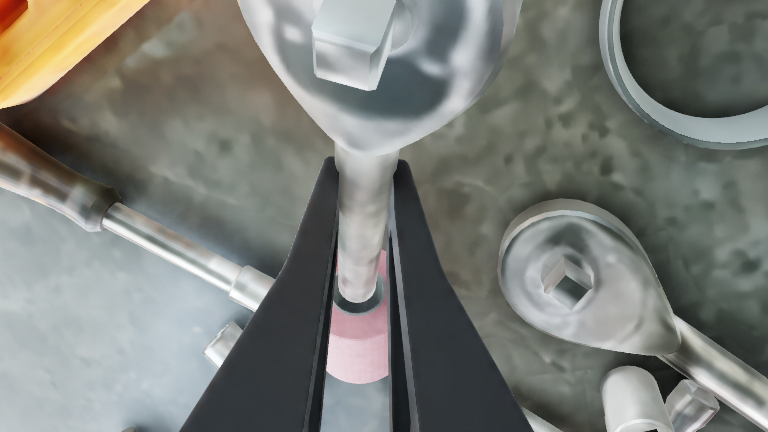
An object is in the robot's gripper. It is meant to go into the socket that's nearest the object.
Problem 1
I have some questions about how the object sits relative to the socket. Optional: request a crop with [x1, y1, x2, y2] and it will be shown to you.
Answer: [270, 160, 440, 330]
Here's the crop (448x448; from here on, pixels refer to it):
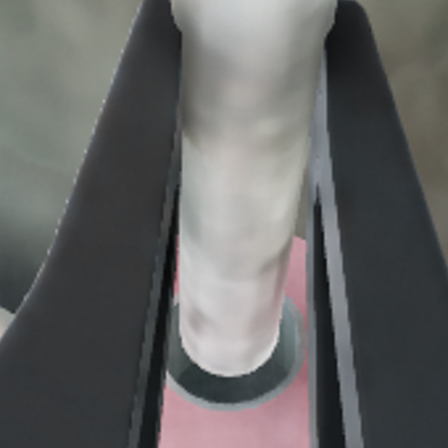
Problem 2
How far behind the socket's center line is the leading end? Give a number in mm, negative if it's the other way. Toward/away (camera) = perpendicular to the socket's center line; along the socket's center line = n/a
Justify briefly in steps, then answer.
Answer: Leading end at (229,332), socket at (229,340)
Gap along the axis ≈ 2.7 mm
Pushed straight in, it lands at (229,342)
Its miss has a component of 2.0 px toward the viewer
Scale that way ≈ 6.79 px/mm
Offset = 2.0 / 6.79 = 0.3 mm
Answer: -0.3
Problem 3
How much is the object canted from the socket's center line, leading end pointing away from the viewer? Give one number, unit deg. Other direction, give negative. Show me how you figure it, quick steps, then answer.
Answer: Leading end at (229,332)
50 mm back along its center line: (241,169)
If it were straight, that would be at (212,96)
The difference has a component of 69.4 px toward the viewer
At about 7.91 px/mm, that's 69.4 / 7.91 = 8.8 mm
Its rear end leans asin(8.8 / 50) = 10° that way, so its leading end points away from the viewer
Answer: 10
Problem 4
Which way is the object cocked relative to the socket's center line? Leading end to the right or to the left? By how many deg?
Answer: left, 3 degrees
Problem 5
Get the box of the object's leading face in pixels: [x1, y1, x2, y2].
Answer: [180, 287, 277, 379]
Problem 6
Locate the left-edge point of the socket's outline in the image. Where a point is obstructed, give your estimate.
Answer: (159,346)
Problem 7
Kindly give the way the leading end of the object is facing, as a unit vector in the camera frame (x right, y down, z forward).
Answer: [-0.07, 0.43, 0.90]
